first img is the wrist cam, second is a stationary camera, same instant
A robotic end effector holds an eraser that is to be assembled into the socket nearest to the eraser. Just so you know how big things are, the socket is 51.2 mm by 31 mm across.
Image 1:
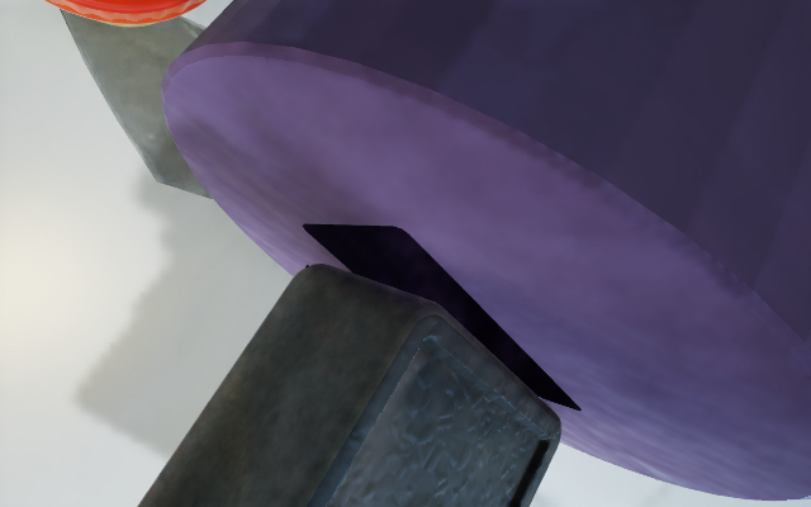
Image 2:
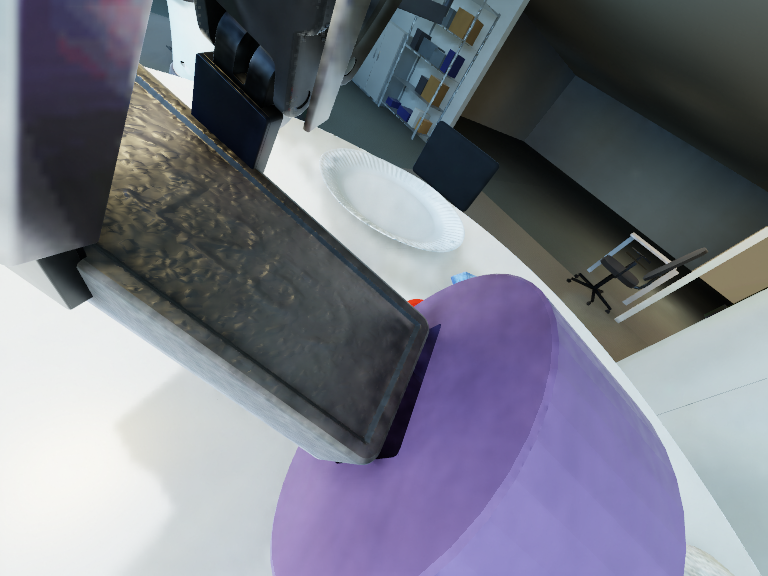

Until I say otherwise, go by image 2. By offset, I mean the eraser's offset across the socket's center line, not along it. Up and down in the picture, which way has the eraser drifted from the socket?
Down
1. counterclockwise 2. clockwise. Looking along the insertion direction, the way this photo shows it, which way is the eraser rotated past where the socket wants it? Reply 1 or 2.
2
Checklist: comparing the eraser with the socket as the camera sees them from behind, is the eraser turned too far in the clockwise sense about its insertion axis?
Yes
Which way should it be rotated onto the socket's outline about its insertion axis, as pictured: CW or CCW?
CCW
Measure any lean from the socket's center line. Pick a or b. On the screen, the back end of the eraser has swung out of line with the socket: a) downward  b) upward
a
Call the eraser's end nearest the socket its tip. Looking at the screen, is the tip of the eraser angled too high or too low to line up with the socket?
Too high
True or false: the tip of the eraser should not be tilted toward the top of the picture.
True
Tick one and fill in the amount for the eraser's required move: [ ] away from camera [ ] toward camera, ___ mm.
Away from camera, 2.0 mm
